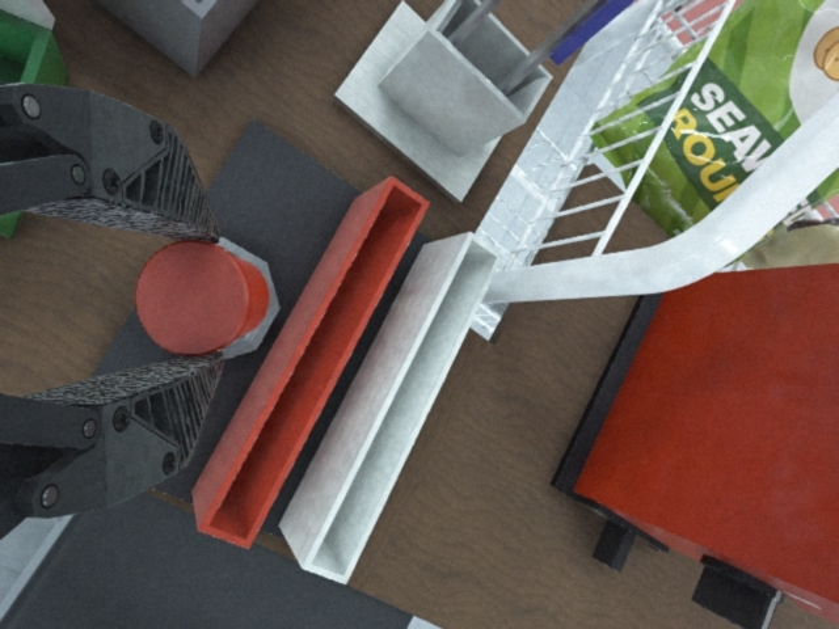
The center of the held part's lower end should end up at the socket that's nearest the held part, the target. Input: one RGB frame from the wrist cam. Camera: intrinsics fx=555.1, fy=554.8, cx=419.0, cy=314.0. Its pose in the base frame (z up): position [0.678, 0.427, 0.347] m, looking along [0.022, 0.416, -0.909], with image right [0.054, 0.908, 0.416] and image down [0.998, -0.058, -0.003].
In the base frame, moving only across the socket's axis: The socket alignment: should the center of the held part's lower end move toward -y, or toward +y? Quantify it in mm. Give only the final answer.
-y, 3.1 mm
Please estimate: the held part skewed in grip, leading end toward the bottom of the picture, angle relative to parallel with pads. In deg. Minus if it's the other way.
+0.3
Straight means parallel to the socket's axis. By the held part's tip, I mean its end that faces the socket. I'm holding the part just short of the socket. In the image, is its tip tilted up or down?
Up
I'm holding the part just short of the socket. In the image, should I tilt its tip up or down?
Down
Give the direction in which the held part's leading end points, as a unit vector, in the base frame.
[-0.02, 0.48, -0.88]
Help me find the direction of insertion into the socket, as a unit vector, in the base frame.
[0.00, 0.00, -1.00]
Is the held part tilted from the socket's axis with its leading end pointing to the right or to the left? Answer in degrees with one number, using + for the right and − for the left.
+28.3
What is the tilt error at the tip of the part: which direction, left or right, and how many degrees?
Right, 28.3°
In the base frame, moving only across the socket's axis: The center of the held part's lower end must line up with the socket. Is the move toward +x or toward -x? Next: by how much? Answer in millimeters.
+x, 0.1 mm
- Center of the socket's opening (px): (215, 300)
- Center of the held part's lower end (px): (230, 297)
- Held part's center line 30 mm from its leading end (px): (195, 298)
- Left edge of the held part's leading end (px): (191, 296)
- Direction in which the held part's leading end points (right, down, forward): [0.07, -0.04, 1.00]
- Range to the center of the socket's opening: 26.9 cm
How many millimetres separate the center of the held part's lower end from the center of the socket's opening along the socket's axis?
Hard to tell from nearly end-on: roughly 25 to 53 mm. A side view would help.
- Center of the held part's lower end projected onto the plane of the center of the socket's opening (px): (222, 299)
